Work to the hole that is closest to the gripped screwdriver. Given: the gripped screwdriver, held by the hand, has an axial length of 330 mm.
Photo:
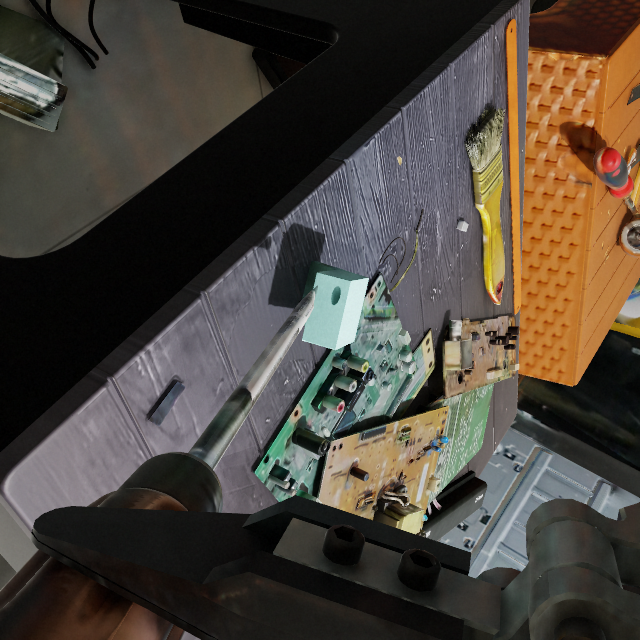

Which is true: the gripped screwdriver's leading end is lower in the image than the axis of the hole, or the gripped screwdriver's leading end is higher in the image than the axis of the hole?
higher
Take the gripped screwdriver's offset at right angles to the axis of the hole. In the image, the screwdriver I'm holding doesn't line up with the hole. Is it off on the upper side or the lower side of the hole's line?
upper
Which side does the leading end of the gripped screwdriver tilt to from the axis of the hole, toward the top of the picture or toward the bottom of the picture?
up
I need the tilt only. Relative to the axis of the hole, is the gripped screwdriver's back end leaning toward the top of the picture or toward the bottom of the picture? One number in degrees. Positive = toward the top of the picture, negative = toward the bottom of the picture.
-10
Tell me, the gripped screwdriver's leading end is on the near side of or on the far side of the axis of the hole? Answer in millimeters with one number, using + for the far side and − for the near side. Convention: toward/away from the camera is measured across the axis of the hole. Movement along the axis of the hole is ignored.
6
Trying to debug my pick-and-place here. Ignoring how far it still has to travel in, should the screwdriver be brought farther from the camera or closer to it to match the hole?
Closer
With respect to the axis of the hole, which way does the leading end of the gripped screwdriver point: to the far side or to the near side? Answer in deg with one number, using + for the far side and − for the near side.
9
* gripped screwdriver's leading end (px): x=316, y=291
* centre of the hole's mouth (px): x=335, y=295
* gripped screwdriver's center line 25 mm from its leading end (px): x=309, y=301
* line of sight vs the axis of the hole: 17 deg
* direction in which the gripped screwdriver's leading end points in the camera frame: [0.13, -0.23, 0.97]
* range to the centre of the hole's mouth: 36.8 cm
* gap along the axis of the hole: 11 mm
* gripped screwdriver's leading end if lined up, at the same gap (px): x=329, y=297
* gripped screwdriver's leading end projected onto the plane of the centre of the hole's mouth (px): x=323, y=289
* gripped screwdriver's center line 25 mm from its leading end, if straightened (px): x=298, y=294
